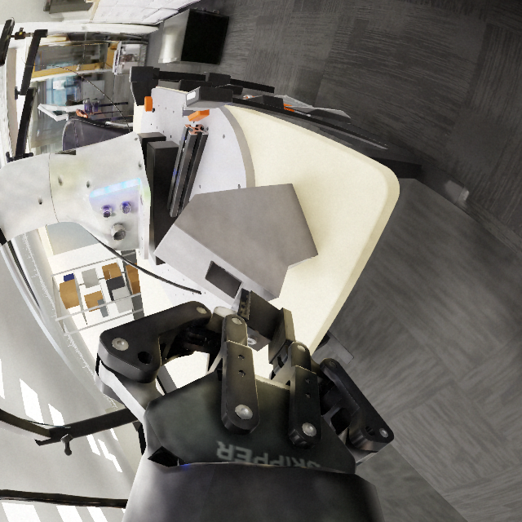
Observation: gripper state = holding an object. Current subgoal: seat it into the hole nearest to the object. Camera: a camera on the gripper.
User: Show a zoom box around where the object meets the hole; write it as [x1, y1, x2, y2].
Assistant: [190, 190, 370, 370]
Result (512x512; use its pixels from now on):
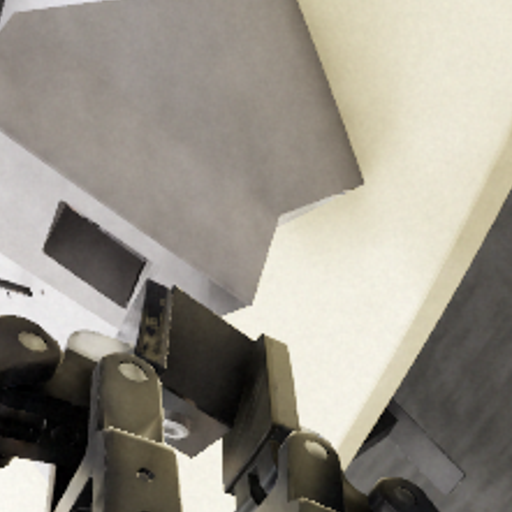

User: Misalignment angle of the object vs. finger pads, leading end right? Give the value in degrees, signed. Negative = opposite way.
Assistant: 1

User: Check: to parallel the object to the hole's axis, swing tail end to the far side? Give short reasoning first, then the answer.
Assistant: Leading end at (196, 334)
20 mm back along its center line: (175, 403)
If it were straight, that would be at (171, 405)
The difference has a component of 3.5 px to the near side
At about 1.52 px/mm, that's 3.5 / 1.52 = 2.3 mm
Its tail end leans asin(2.3 / 20) = 7° that way, so its leading end points to the far side
Answer: Yes

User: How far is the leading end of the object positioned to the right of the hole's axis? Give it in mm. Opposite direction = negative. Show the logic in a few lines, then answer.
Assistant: Leading end at (196, 334), hole at (95, 259)
Gap along the axis ≈ 11.1 mm
Pushed straight in, it lands at (209, 298)
Its miss has a component of 120.1 px right
Scale that way ≈ 3.89 px/mm
Offset = 120.1 / 3.89 = 30.9 mm
Answer: 30.9

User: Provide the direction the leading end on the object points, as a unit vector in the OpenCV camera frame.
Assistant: [0.24, -0.70, 0.67]

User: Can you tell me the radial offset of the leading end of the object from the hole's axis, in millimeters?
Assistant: 31.1 mm
